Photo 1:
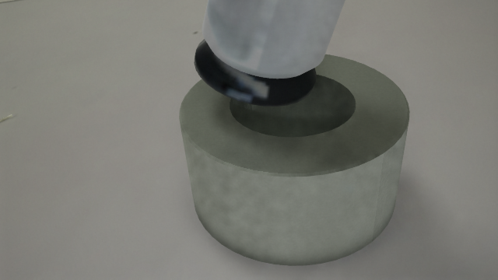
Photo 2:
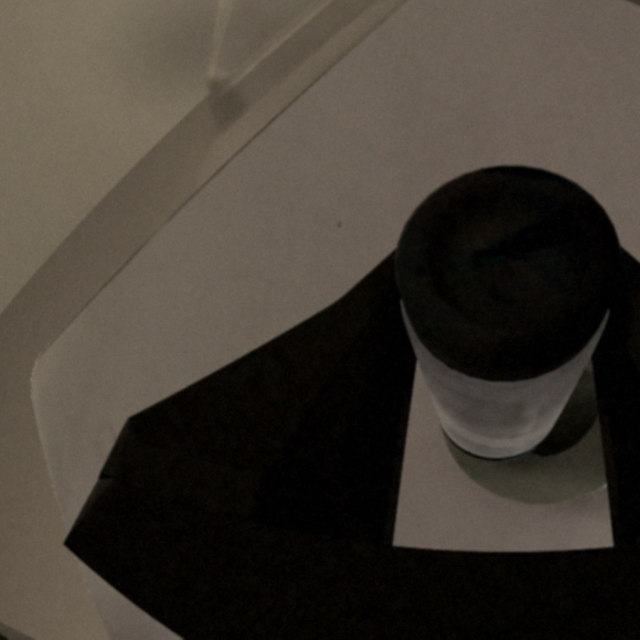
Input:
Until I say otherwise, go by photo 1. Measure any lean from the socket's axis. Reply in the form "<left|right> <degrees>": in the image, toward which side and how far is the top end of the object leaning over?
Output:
right 15
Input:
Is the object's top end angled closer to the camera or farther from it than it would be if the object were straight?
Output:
It's angled closer to the camera.
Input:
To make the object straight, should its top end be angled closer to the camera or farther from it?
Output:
It should be angled farther from the camera.
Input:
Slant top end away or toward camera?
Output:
away
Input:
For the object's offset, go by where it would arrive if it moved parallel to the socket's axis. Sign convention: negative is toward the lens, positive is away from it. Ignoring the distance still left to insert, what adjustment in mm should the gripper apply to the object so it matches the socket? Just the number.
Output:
-4
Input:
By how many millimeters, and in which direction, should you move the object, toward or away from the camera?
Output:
4 mm toward the camera
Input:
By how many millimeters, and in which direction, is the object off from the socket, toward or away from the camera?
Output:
4 mm away from the camera
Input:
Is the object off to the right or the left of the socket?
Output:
It's off to the left.
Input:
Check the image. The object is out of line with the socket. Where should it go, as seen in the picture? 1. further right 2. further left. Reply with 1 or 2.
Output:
1
